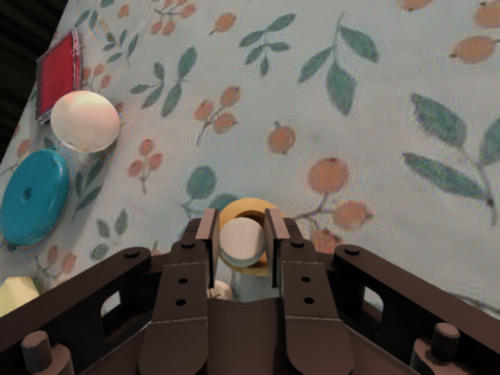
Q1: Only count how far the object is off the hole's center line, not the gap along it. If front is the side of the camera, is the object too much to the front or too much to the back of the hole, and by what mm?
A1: Too much to the front, 12.5 mm.
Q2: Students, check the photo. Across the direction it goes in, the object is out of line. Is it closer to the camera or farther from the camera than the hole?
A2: Closer
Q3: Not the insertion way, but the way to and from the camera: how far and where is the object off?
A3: 12.5 mm too close to the camera
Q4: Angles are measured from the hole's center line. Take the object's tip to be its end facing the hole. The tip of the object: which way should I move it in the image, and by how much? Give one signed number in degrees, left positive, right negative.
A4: 8°
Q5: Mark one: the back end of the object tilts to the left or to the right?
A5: left
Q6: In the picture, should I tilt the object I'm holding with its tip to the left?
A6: Yes
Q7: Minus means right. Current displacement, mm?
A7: 3.0 mm
